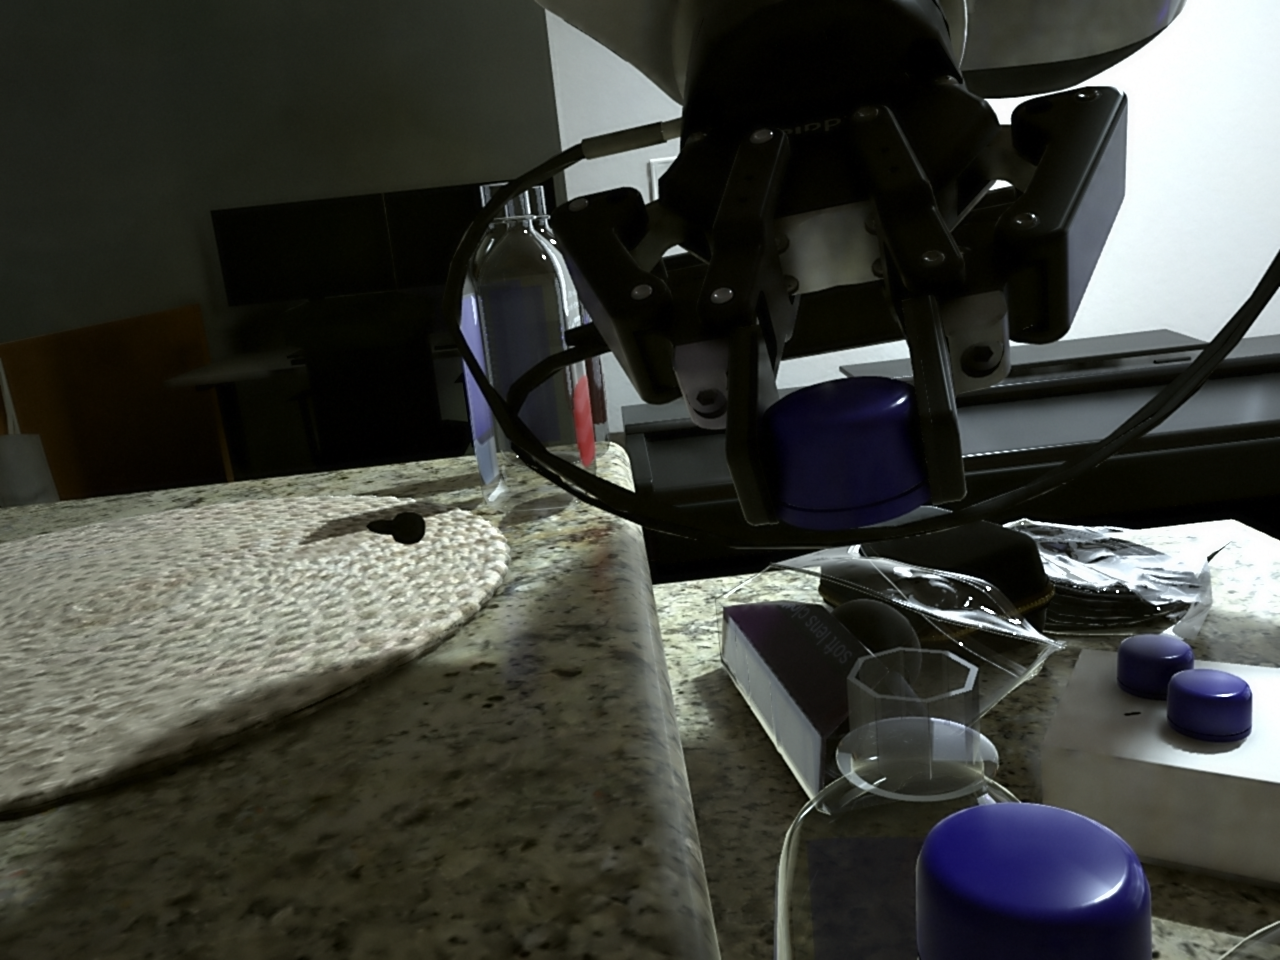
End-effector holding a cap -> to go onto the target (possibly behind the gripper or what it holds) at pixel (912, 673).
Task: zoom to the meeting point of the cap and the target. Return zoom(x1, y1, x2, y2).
zoom(650, 250, 1180, 780)
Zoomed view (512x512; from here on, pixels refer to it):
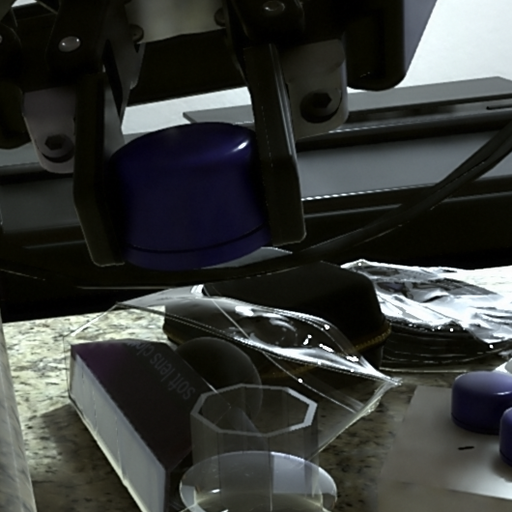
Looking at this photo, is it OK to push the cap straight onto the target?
Not yet. Swing the cap's top 6.1° right and 6.9° farther from the camera, pivoting on its leading end. Move the cap 9.4 mm right. Then guide it straight on.
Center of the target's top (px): (253, 408)
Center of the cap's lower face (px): (197, 237)
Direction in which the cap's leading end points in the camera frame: [0.23, 0.92, 0.33]
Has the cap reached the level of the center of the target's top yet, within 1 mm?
No
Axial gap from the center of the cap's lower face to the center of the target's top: 36.9 mm
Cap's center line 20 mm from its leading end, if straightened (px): (191, 137)
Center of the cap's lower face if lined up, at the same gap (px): (246, 235)
